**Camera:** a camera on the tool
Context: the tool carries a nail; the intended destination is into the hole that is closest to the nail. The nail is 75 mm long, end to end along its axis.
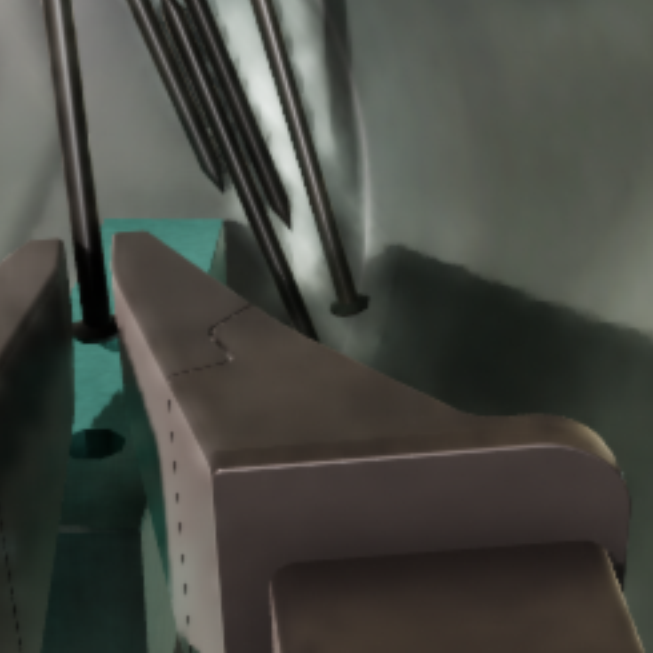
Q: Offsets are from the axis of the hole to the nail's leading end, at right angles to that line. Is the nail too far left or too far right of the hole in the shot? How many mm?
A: Right, 1.6 mm
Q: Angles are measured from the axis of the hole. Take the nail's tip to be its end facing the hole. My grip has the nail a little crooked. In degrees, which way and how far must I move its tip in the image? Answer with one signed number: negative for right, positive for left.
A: 3.2°
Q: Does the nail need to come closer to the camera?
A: Yes.
